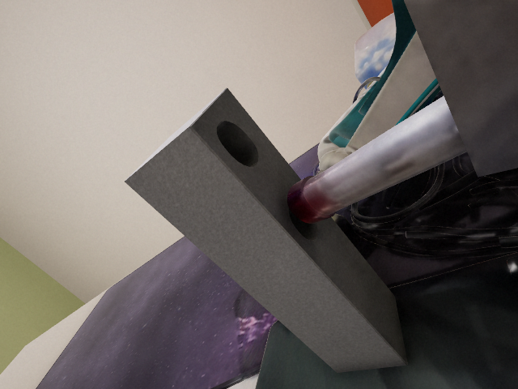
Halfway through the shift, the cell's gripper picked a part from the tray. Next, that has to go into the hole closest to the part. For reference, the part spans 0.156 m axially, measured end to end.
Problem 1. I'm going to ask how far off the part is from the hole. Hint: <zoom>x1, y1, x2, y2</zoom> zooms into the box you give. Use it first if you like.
<zoom>250, 40, 510, 300</zoom>
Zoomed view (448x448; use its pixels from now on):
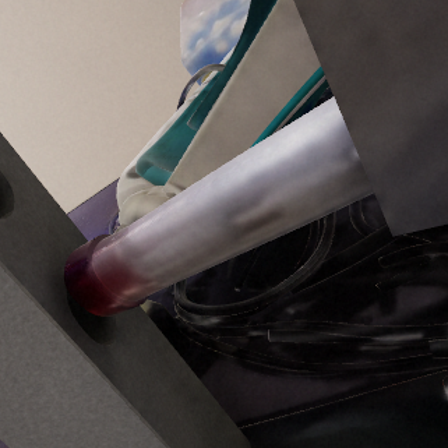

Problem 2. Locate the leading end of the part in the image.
[95, 282]

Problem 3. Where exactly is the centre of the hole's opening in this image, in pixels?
[93, 309]

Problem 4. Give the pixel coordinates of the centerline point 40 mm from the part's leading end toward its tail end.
[302, 175]

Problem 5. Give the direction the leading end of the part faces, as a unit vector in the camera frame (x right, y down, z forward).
[-0.57, 0.38, 0.72]

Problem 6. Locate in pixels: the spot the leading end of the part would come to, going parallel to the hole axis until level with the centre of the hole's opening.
[77, 291]

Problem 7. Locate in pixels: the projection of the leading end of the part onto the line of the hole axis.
[111, 301]

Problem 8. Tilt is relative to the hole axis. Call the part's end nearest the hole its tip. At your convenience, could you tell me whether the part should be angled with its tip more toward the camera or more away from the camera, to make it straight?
Toward

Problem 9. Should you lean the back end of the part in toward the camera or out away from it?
away

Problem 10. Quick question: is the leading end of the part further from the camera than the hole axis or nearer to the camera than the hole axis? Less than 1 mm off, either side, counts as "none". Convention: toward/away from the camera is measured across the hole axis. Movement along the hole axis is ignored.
nearer

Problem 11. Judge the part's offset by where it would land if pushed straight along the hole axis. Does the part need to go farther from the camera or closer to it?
Farther from the camera, by 2.9 mm.

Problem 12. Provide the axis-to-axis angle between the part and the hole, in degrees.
17°
